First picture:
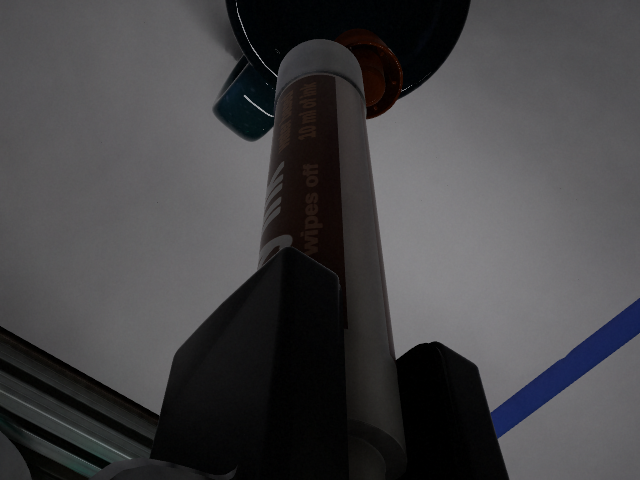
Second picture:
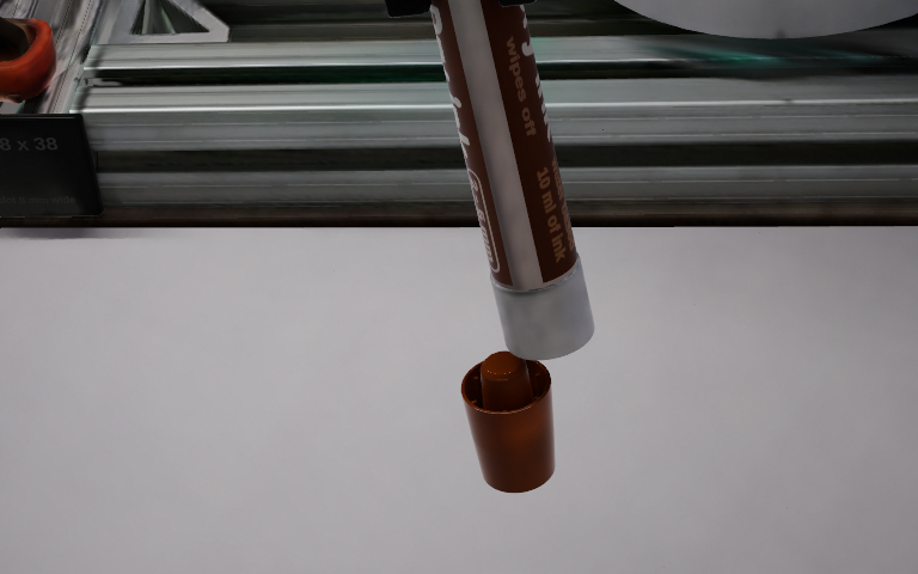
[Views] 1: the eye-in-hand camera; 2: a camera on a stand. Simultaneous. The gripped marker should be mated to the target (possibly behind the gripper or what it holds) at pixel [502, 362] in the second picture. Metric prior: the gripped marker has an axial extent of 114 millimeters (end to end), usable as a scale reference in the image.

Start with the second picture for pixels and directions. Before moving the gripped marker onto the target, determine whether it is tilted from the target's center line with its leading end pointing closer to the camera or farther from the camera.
closer
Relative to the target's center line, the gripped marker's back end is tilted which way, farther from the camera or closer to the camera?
farther
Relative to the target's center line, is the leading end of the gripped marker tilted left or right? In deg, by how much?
4° right
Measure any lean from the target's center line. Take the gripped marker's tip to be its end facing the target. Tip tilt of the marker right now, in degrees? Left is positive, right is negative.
-4°
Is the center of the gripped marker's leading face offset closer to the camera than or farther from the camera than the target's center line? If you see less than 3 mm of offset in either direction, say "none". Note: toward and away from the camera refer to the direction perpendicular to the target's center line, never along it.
none
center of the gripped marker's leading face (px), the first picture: (319, 79)
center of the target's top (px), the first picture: (364, 88)
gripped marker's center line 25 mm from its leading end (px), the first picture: (320, 137)
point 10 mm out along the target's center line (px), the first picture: (367, 101)
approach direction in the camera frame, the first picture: [0.00, -0.48, 0.88]
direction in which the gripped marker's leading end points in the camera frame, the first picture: [0.00, -0.61, 0.79]
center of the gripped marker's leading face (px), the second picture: (550, 336)
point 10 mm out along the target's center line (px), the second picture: (497, 323)
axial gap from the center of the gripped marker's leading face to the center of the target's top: 3.3 mm
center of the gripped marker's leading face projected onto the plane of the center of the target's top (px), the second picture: (552, 348)
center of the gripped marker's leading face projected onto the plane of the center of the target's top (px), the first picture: (319, 75)
